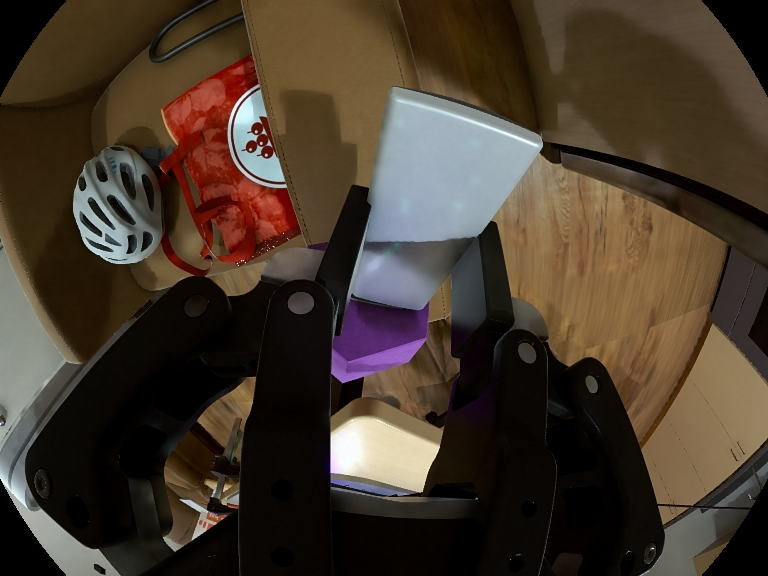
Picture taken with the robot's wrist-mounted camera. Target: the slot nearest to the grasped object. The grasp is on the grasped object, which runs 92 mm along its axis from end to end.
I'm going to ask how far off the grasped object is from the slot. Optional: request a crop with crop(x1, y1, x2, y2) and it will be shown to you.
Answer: crop(210, 0, 640, 430)
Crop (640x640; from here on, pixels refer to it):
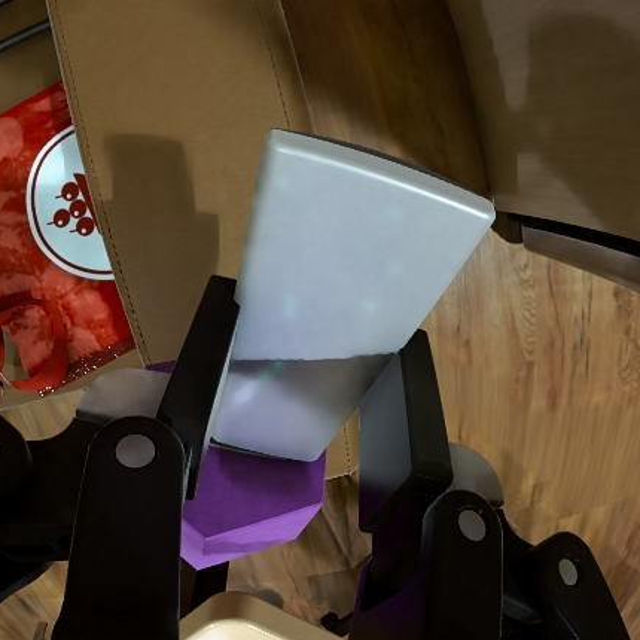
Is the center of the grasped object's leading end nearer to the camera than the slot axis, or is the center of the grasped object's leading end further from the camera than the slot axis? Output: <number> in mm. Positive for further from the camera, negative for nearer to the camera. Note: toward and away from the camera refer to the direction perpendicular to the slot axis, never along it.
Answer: -1.4
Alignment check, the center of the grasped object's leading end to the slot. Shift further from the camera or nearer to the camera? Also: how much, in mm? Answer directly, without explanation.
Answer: Further, 1.4 mm
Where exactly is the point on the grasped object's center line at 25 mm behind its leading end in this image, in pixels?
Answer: [283, 403]
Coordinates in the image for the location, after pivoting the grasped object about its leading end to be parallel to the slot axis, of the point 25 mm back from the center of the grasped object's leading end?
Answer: [285, 390]
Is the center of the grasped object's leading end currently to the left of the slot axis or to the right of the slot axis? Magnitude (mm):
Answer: Right, 11.7 mm
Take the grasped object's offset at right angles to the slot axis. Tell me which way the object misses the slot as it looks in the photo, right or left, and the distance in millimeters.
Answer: Right, 11.7 millimeters
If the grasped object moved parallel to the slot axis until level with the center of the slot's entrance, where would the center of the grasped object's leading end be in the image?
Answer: [264, 444]
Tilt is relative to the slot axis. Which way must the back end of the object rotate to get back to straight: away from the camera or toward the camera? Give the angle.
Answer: Away from the camera, 9°
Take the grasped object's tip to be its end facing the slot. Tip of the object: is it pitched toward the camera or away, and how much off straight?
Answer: Away, 9°
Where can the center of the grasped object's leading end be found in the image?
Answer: [265, 442]
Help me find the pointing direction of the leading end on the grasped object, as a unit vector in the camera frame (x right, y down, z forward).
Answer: [-0.16, 0.41, 0.90]
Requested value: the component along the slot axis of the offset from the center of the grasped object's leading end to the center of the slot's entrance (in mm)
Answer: 1.1 mm
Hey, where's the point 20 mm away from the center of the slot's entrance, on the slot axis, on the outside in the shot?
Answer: [238, 387]
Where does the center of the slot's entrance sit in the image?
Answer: [228, 429]
